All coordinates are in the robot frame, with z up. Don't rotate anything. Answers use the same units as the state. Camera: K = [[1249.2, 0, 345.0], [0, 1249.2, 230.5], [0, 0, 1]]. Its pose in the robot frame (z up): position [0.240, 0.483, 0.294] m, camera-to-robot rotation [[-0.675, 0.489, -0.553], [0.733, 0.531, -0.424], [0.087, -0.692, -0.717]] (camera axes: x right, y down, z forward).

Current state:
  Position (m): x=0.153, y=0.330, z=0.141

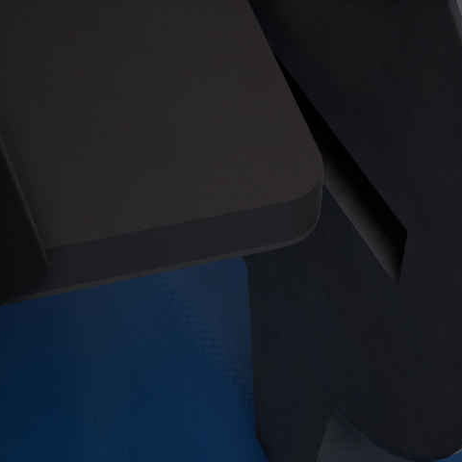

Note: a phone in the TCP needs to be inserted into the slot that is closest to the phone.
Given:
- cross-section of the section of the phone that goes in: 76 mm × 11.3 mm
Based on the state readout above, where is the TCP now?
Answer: x=0.153, y=0.330, z=0.141
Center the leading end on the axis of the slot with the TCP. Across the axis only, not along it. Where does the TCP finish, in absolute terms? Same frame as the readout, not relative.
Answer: x=0.153, y=0.331, z=0.126
